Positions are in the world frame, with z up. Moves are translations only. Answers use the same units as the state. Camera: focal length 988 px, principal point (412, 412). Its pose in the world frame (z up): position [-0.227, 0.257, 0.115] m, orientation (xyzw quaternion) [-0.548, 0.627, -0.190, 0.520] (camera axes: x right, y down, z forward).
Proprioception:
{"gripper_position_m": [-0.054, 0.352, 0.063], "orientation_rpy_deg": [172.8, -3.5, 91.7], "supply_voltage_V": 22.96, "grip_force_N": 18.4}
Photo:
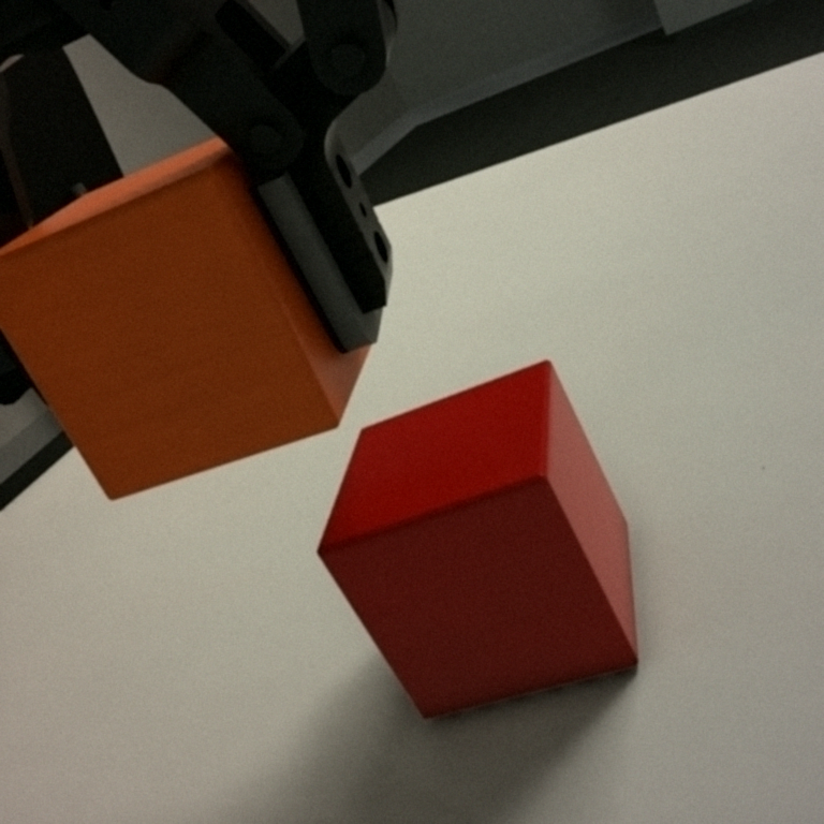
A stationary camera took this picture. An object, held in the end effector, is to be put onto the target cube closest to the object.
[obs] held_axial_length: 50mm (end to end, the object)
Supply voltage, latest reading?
22.96 V
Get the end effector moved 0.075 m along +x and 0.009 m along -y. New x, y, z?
[0.021, 0.343, 0.063]
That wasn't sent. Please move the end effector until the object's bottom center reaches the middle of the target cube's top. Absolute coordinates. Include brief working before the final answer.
Now at [-0.054, 0.352, 0.063]
Move by [0.007, -0.029, -0.027]
x: -0.054 + 0.007 = -0.047
y: 0.352 - 0.029 = 0.323
z: 0.063 - 0.027 = 0.036
=> [-0.047, 0.323, 0.036]
